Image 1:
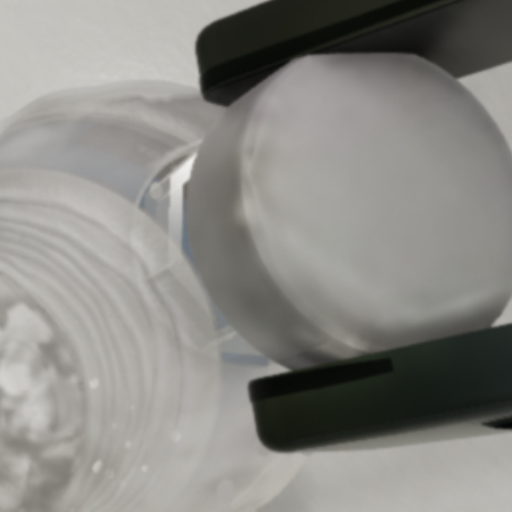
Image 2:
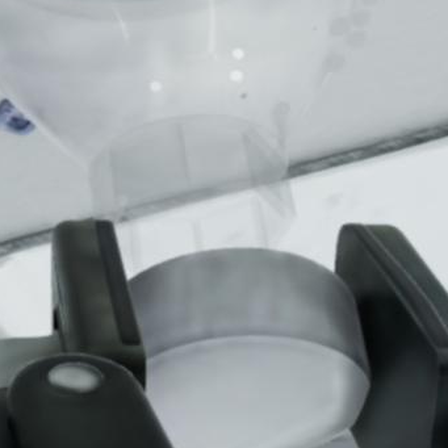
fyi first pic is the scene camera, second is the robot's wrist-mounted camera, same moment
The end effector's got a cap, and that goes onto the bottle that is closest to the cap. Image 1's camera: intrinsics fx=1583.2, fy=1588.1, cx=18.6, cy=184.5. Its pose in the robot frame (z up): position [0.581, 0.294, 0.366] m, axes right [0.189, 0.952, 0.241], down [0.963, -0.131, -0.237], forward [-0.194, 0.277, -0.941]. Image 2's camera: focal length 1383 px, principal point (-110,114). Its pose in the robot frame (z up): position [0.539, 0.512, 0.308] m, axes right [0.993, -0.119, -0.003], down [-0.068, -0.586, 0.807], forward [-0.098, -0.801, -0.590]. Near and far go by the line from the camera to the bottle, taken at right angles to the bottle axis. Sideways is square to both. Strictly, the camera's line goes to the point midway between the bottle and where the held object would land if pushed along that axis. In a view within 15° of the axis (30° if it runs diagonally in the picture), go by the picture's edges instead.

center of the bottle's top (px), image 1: (274,233)
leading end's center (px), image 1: (323,229)
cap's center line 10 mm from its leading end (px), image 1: (379,201)
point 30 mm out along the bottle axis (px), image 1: (413,158)
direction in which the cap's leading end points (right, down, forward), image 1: [-0.32, 0.27, 0.91]
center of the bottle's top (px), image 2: (195,231)
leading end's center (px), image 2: (225,316)
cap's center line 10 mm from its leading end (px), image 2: (236,391)
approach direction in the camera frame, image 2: [0.00, -0.81, 0.59]
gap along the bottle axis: 12 mm
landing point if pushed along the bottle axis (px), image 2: (212,231)
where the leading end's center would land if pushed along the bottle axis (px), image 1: (275,253)
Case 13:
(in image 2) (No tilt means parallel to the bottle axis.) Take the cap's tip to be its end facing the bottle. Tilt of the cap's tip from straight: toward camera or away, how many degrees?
Away, 5°
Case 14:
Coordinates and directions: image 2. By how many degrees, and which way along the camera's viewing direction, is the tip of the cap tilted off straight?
5° away from the camera
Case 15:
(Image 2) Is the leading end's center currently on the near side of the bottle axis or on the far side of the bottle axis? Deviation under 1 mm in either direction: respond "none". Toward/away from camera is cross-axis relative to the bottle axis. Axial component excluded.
none
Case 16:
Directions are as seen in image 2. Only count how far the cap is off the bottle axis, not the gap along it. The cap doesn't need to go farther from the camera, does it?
No, it doesn't.
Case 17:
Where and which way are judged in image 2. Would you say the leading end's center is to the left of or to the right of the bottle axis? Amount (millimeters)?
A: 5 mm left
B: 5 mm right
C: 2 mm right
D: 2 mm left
C
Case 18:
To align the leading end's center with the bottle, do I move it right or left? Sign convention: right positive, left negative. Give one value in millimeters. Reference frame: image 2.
-2
